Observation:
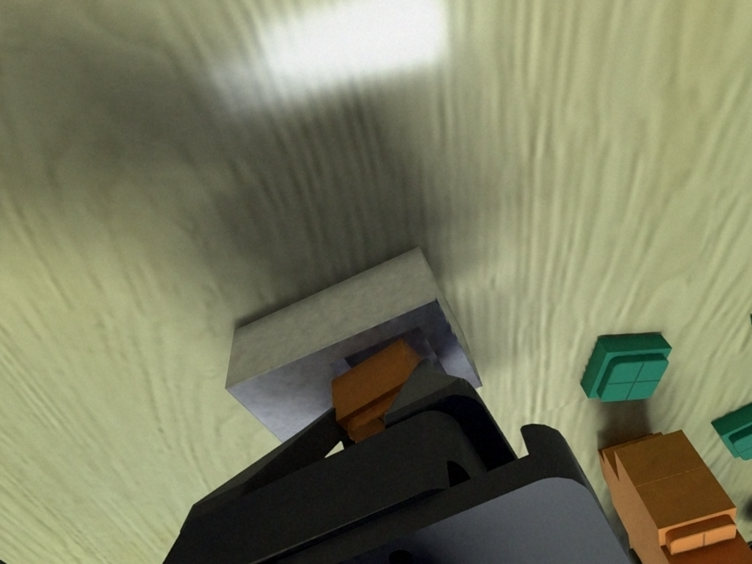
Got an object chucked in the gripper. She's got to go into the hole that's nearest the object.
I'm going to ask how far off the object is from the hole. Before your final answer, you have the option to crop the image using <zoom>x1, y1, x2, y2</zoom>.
<zoom>300, 280, 520, 500</zoom>
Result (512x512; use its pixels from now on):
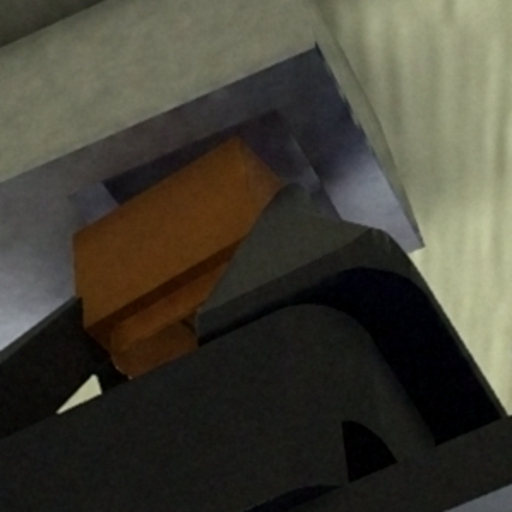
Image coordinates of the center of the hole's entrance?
(217, 221)
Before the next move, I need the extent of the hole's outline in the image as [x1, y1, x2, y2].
[65, 107, 357, 319]
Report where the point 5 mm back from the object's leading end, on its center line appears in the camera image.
(215, 263)
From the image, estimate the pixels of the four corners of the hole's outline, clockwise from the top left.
(65, 196), (276, 107), (357, 244), (166, 319)
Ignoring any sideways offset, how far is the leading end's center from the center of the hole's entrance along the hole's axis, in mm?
1.7 mm
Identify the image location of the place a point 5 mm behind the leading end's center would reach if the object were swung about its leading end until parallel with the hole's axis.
(215, 264)
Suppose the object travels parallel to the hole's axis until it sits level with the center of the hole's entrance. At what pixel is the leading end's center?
(209, 232)
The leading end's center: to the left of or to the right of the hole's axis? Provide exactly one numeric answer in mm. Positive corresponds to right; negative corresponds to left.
-1.5
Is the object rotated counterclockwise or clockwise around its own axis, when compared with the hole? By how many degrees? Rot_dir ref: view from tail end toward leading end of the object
Counterclockwise, 10°
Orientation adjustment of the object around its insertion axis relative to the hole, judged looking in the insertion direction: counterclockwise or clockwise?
clockwise
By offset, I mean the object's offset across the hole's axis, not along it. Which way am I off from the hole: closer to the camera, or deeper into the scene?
Deeper into the scene.
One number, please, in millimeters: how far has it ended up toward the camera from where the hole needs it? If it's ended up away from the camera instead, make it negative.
-2.3 mm
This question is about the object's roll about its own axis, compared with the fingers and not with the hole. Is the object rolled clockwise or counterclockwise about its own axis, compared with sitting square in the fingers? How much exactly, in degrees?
Counterclockwise, 5°
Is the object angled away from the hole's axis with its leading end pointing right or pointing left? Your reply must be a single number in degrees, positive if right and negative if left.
0
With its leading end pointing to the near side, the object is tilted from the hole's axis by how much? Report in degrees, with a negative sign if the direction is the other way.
-2
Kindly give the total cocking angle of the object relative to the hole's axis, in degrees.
2°
